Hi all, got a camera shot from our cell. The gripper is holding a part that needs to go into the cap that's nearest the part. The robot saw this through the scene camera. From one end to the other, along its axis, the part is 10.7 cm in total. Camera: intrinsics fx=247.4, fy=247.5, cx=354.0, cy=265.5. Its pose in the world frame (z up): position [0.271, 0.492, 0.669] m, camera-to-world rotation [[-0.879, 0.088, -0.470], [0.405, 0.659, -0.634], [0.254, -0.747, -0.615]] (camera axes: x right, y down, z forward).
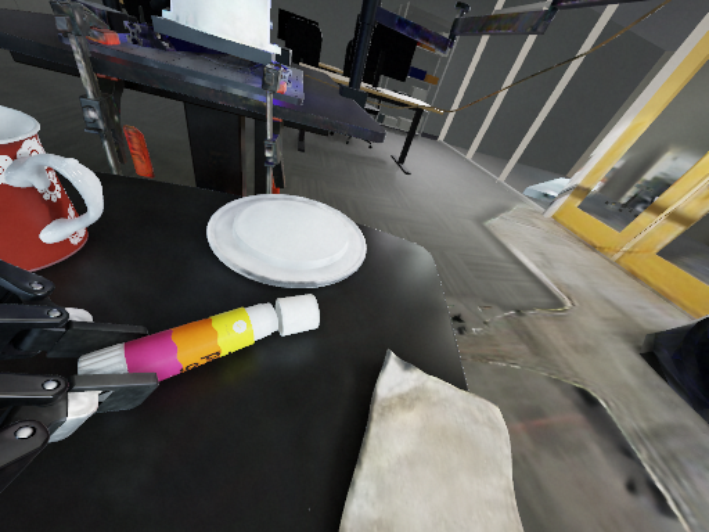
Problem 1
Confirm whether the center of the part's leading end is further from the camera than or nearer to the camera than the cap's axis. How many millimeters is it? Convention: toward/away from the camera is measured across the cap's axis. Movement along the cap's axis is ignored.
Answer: Unclear from this view: probably between 17.0 mm nearer and 9.0 mm further. I'd look again from closer, or from another side.
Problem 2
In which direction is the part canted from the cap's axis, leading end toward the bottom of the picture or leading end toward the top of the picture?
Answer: up
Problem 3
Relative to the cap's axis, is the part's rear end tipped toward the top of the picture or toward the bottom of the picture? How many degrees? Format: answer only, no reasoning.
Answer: down, 9°
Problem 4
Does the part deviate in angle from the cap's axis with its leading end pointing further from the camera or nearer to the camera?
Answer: further
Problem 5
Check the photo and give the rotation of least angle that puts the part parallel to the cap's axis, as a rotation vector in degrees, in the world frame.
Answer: [0, 2, -13]
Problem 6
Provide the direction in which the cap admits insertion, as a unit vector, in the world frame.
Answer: [-1.00, 0.00, 0.00]
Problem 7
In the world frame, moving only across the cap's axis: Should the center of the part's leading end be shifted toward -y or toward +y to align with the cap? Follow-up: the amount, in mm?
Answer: +y, 3.9 mm
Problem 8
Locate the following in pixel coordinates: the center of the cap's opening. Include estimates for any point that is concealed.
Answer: (279, 317)
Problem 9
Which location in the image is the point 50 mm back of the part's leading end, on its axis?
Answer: (203, 340)
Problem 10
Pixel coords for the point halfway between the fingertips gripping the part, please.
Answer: (142, 364)
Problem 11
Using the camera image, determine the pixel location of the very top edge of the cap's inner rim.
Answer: (276, 300)
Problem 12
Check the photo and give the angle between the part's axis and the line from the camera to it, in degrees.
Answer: 72°
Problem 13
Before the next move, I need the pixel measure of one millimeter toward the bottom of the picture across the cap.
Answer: 1.2
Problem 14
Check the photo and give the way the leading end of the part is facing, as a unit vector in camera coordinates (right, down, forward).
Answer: [0.75, -0.21, 0.62]
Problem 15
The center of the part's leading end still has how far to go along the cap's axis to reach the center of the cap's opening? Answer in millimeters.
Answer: 4.4 mm
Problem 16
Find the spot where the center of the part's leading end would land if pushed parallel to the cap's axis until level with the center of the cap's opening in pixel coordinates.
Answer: (277, 315)
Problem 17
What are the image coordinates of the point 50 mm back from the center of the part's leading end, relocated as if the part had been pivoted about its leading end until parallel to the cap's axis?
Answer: (201, 329)
